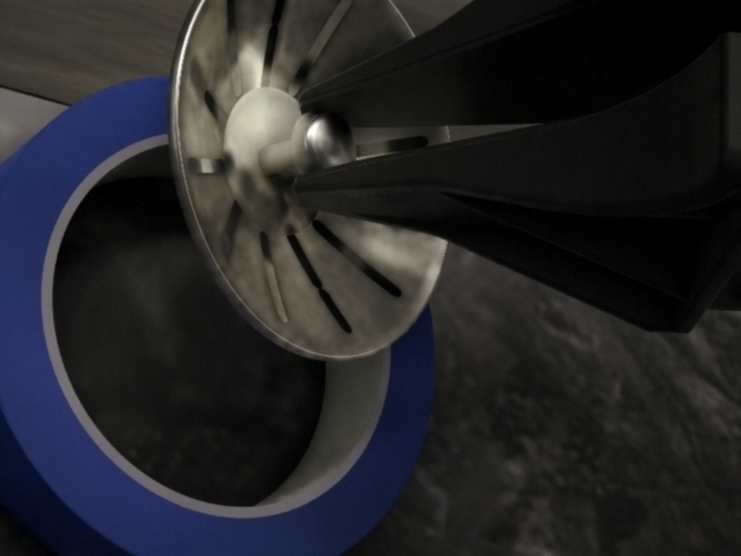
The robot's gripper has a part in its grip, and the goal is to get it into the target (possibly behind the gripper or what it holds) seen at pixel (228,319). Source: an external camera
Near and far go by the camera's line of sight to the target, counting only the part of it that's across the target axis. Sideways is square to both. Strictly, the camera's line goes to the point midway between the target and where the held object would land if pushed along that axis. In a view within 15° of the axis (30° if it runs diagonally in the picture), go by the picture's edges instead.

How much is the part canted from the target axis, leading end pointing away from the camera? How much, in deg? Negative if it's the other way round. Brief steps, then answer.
Leading end at (268, 163)
10 mm back along its center line: (304, 155)
If it were straight, that would be at (294, 147)
The difference has a component of 6.8 px farther from the camera
At about 3.93 px/mm, that's 6.8 / 3.93 = 1.7 mm
Its tail end leans asin(1.7 / 10) = 10° that way, so its leading end points closer to the camera
=> -10
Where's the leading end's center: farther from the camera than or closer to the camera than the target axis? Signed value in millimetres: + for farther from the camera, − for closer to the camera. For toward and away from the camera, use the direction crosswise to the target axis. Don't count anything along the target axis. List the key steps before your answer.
Leading end at (268, 163), target at (228, 319)
Gap along the axis ≈ 13.9 mm
Pushed straight in, it lands at (233, 184)
Its miss has a component of 69.6 px farther from the camera
Scale that way ≈ 3.98 px/mm
Offset = 69.6 / 3.98 = 17.5 mm
=> 17.5
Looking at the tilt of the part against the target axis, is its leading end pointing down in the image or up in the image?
Up
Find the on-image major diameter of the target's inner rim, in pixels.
376 px
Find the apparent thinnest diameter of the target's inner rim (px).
314 px
